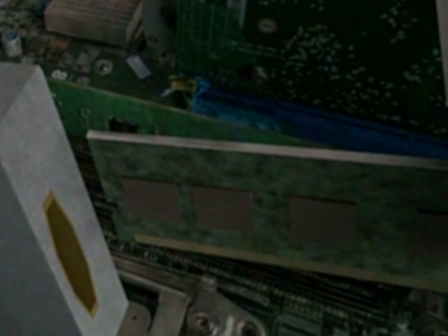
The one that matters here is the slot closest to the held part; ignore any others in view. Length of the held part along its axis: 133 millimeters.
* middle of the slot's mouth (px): (73, 260)
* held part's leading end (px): (105, 188)
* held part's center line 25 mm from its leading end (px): (238, 205)
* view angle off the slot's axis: 65°
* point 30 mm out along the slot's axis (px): (222, 300)
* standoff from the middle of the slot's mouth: 6.2 mm
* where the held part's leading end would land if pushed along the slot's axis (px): (77, 183)
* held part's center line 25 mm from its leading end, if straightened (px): (235, 214)
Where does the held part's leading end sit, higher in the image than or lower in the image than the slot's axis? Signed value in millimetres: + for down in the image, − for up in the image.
-14.9
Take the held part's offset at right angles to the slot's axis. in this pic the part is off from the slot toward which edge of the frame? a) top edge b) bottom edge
a
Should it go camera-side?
No.
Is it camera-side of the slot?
Yes.
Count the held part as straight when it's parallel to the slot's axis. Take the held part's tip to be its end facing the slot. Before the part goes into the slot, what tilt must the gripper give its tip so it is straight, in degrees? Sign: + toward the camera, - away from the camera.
-4°
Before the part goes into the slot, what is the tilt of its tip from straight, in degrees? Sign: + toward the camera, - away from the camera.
+4°
